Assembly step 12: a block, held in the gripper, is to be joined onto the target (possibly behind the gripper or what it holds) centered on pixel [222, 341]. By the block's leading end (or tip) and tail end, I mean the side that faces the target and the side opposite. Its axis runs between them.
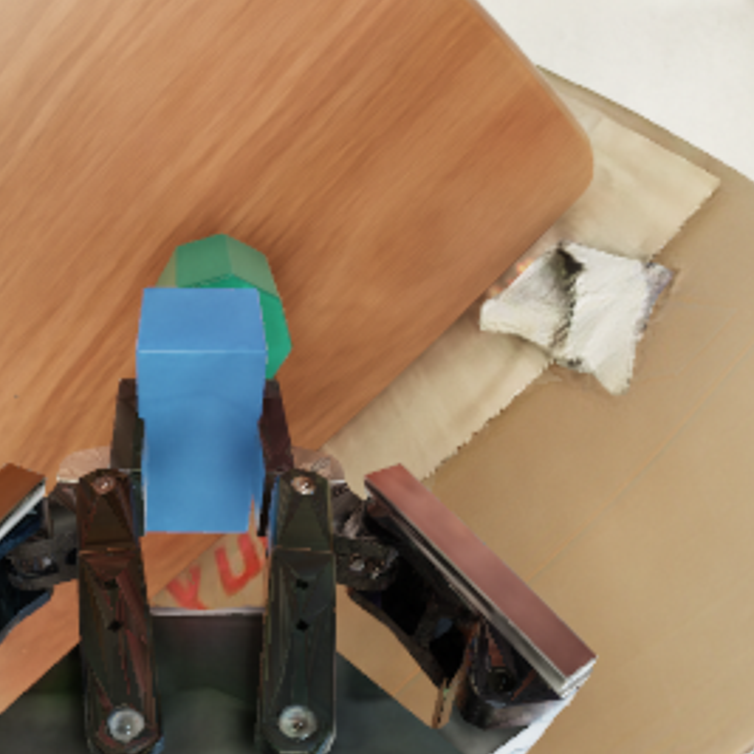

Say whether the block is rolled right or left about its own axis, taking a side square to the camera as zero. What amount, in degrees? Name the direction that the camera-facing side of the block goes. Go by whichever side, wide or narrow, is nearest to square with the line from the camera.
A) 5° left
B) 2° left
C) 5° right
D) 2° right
D
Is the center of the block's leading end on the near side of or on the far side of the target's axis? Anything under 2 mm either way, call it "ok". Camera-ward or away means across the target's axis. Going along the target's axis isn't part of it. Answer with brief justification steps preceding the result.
Leading end at x=197, y=381, target at x=222, y=341
Gap along the axis ≈ 6.5 mm
Pushed straight on, it lands at x=197, y=370
Its miss has a component of 26.6 px to the far side
Scale that way ≈ 3.19 px/mm
Offset = 26.6 / 3.19 = 8.3 mm
Answer: Far side
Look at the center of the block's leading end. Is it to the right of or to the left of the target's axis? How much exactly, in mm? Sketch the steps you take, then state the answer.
Leading end at x=197, y=381, target at x=222, y=341
Gap along the axis ≈ 6.5 mm
Pushed straight on, it lands at x=197, y=370
Its miss has a component of 27.7 px left
Scale that way ≈ 3.56 px/mm
Offset = 27.7 / 3.56 = 7.8 mm
Answer: 7.8 mm left
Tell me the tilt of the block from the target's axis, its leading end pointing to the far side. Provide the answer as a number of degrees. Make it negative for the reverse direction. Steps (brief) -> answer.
If it were straight, the block would be seen about 28° from end-on
It's seen about 36° from end-on
Its tail end leans 36 - 28 = 8° to the far side, so its leading end points to the near side
Answer: -8
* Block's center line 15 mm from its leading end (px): x=198, y=415
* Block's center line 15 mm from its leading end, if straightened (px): x=199, y=409
